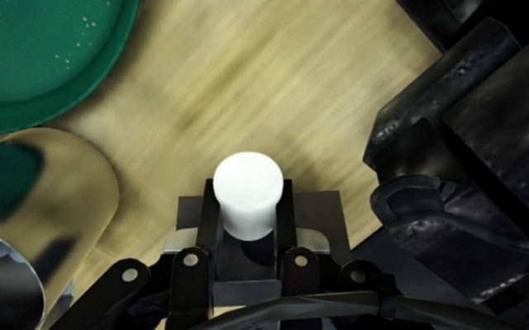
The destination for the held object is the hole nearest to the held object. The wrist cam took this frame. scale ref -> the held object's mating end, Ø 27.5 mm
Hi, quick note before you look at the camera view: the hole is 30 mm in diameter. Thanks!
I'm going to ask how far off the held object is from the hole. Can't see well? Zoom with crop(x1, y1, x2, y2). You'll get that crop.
crop(150, 140, 340, 330)
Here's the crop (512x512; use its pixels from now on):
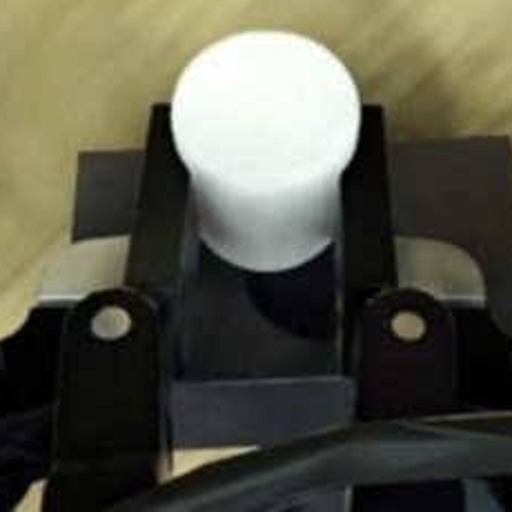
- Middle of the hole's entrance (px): (324, 258)
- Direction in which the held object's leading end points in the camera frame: [-0.02, 0.57, 0.82]
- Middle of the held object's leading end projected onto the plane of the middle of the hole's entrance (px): (269, 231)
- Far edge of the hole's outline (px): (323, 183)
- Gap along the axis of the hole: 11.4 mm
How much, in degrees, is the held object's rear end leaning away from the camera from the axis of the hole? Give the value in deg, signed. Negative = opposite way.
0
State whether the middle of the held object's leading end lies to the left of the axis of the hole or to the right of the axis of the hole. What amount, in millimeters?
9.9 mm left
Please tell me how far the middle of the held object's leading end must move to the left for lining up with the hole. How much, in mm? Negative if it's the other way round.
-9.9
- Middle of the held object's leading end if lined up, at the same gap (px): (325, 230)
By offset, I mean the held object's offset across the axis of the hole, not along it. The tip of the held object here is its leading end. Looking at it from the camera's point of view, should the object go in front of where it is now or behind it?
front
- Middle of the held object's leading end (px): (267, 202)
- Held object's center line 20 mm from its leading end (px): (266, 143)
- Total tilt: 0 degrees
